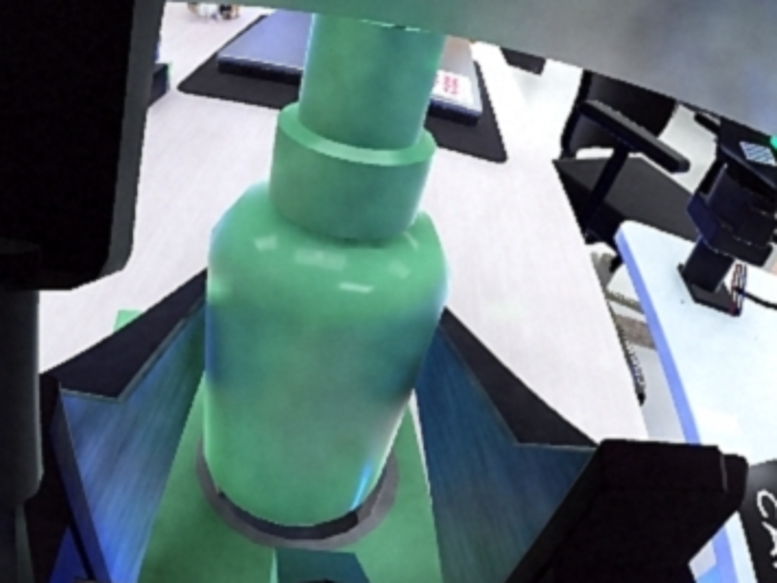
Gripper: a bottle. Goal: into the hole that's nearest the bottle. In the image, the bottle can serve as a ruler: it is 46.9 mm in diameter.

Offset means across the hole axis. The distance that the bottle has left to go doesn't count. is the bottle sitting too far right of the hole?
no
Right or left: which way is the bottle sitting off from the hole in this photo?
left
